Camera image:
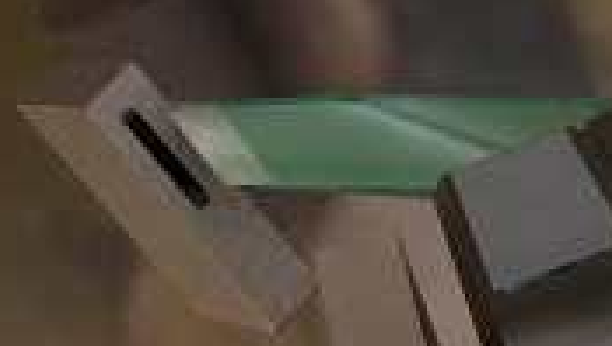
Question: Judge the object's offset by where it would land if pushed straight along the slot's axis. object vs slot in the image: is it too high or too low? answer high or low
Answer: high

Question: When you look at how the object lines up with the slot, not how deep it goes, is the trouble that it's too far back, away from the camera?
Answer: Yes

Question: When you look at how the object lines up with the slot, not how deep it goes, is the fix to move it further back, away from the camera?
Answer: No

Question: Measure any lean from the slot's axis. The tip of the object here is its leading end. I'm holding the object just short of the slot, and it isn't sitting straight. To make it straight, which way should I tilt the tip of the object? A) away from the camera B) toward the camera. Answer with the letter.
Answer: A

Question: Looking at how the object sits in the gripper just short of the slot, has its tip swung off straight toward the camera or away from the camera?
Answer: Its tip has swung 3° toward the camera.

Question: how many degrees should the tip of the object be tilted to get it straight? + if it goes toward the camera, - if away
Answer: -3°
